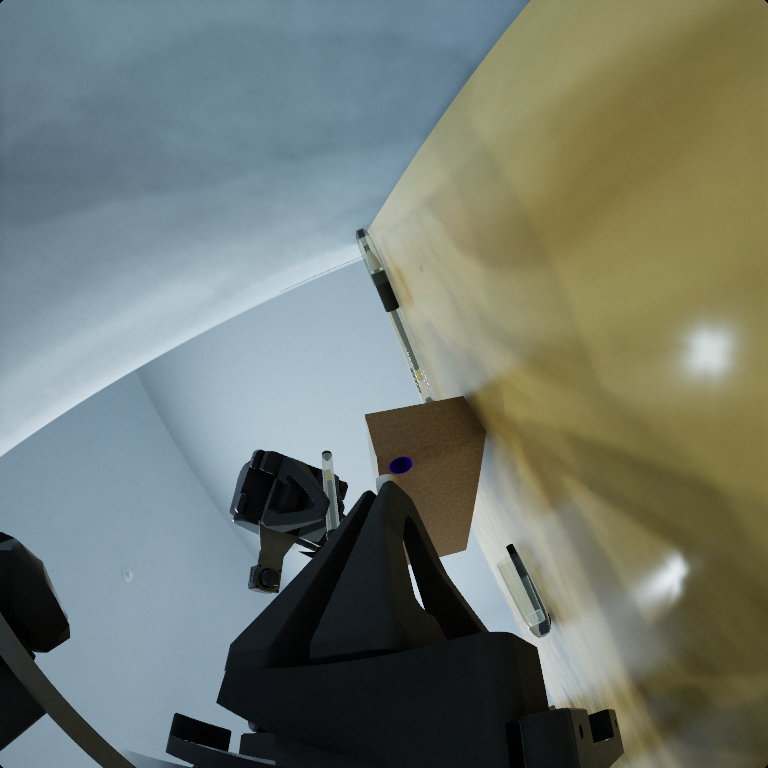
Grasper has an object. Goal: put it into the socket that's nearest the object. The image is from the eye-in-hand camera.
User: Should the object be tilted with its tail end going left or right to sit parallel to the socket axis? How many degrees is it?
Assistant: 11.1 deg right
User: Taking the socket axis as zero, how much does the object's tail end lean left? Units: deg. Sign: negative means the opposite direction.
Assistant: 11.1
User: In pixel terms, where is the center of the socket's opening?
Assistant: (400, 465)
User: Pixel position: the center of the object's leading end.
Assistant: (386, 480)
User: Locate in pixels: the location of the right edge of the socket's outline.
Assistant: (412, 461)
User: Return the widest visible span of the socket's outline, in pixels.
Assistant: 24
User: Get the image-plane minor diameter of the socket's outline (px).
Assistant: 16
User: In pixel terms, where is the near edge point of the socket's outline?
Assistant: (398, 457)
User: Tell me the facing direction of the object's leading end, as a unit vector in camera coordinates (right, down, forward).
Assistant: [-0.03, -0.64, 0.77]
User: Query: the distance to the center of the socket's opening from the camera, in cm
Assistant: 14.9 cm
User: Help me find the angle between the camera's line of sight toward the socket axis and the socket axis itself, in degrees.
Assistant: 48.0
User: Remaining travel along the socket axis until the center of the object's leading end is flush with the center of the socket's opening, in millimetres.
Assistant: 5 mm
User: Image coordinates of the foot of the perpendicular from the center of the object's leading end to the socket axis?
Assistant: (403, 474)
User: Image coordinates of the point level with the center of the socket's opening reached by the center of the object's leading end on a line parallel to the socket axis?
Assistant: (384, 472)
